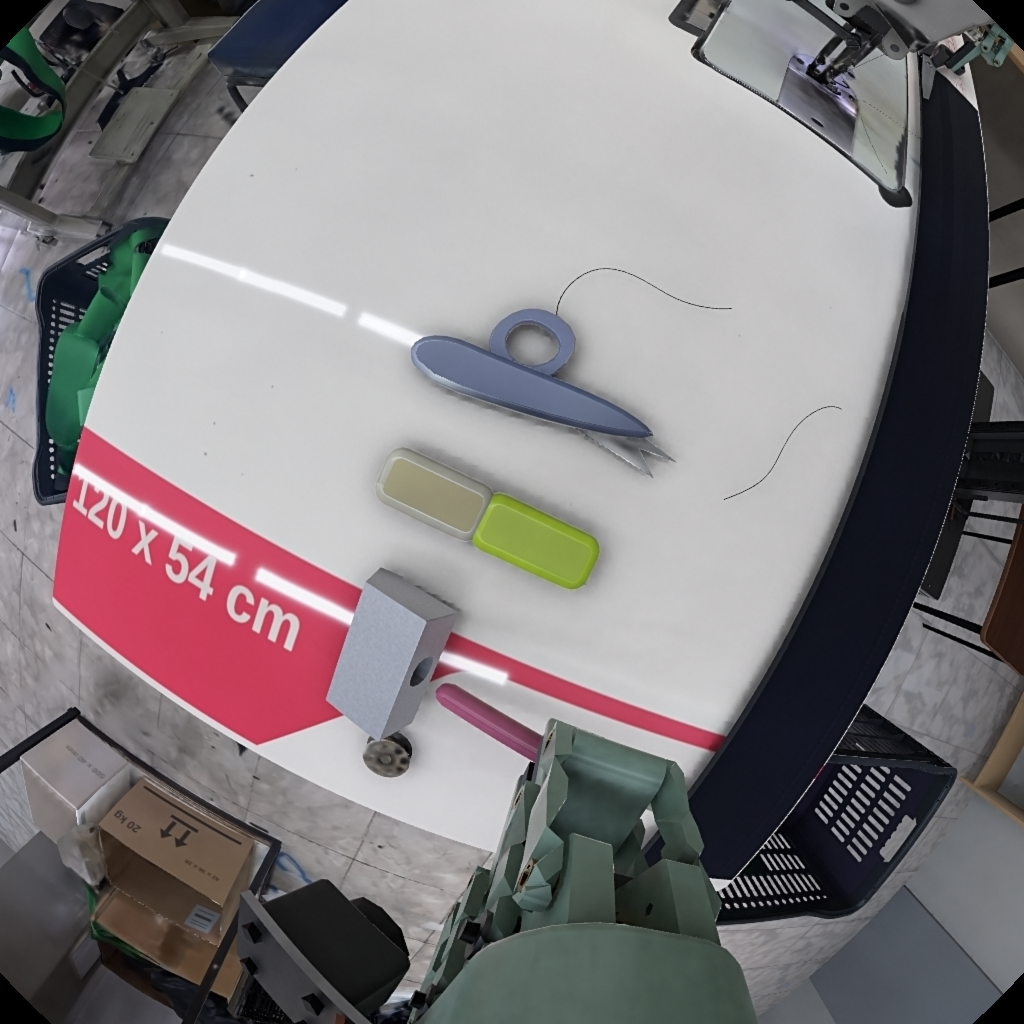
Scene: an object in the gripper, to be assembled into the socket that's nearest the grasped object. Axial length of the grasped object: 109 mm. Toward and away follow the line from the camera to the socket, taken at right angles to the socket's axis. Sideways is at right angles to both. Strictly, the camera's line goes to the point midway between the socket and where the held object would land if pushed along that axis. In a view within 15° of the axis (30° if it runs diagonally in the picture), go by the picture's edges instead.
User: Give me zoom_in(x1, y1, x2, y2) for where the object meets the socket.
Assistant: zoom_in(380, 620, 520, 760)
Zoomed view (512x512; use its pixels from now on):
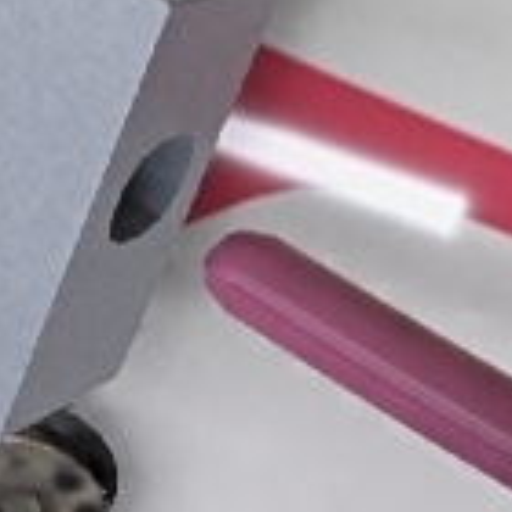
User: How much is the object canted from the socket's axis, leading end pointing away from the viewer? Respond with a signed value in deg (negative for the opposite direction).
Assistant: +7
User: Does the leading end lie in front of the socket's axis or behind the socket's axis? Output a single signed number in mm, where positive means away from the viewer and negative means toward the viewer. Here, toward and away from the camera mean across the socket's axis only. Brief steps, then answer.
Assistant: Leading end at (216, 249), socket at (152, 189)
Gap along the axis ≈ 13.4 mm
Pushed straight in, it lands at (124, 188)
Its miss has a component of 23.7 px toward the viewer
Scale that way ≈ 3.1 px/mm
Offset = 23.7 / 3.1 = 7.6 mm
Answer: -7.6
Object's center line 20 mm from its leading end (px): (356, 339)
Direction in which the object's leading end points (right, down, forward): [-0.82, -0.33, 0.46]
